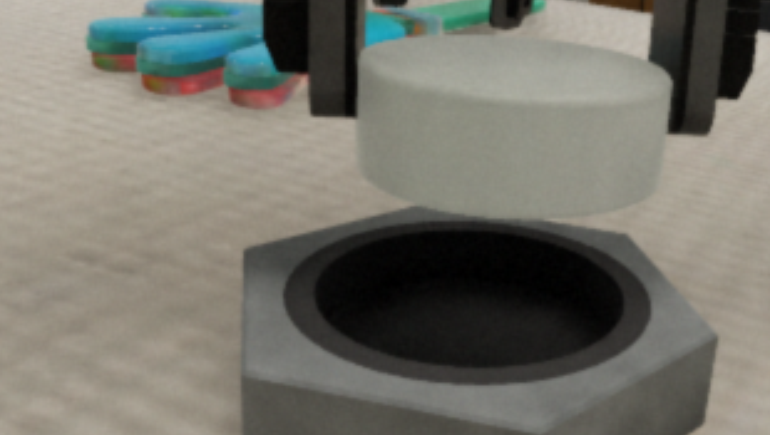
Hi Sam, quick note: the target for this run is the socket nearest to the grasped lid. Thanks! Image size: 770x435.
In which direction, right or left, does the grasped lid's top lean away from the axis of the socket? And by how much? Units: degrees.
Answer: left, 1°
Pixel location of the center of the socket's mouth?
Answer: (473, 288)
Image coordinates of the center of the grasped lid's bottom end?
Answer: (511, 168)
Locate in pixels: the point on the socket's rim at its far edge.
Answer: (480, 230)
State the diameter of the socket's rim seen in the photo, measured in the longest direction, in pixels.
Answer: 309 px
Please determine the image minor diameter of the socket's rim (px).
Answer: 137 px
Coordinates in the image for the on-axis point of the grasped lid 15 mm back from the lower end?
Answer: (516, 80)
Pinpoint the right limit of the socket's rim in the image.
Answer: (623, 297)
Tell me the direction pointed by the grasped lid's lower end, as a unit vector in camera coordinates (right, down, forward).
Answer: [-0.09, 0.95, 0.31]
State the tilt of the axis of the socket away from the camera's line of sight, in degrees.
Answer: 64°
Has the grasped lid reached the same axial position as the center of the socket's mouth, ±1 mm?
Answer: no
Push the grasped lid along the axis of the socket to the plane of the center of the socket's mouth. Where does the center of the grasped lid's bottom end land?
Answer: (501, 293)
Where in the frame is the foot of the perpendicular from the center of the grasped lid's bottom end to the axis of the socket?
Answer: (482, 164)
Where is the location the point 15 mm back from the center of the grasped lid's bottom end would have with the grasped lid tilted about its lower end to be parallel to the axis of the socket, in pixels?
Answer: (518, 81)
